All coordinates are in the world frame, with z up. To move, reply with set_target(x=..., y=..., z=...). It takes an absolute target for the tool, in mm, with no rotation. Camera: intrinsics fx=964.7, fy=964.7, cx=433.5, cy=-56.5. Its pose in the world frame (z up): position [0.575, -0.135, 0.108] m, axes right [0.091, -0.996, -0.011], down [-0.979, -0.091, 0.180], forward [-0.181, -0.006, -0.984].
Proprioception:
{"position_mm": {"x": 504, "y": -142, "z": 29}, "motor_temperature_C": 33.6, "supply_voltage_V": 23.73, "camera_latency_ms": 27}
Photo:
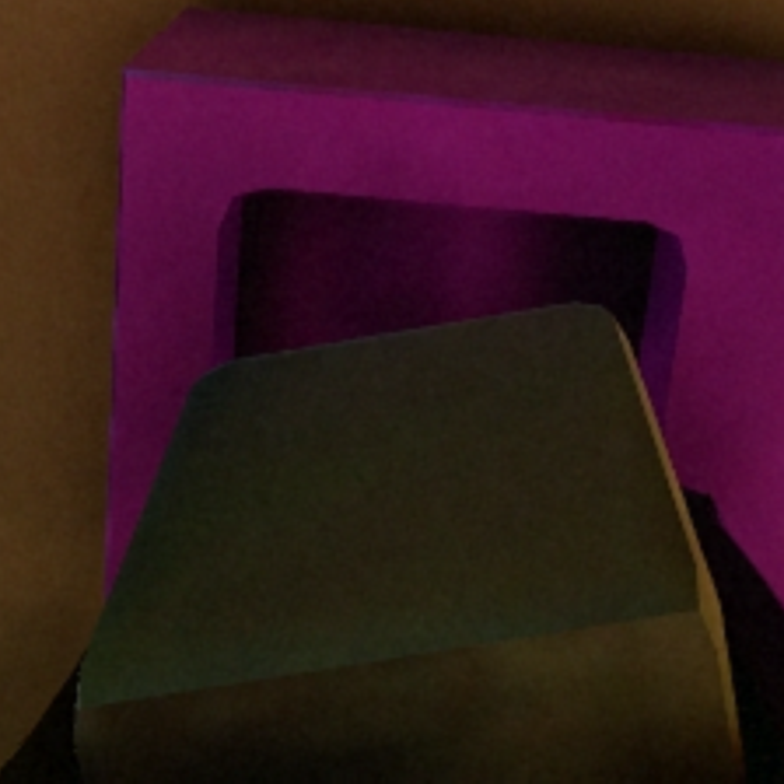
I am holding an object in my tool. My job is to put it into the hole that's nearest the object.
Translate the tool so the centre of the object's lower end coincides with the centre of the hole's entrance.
set_target(x=511, y=-141, z=25)

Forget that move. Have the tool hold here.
set_target(x=504, y=-142, z=29)
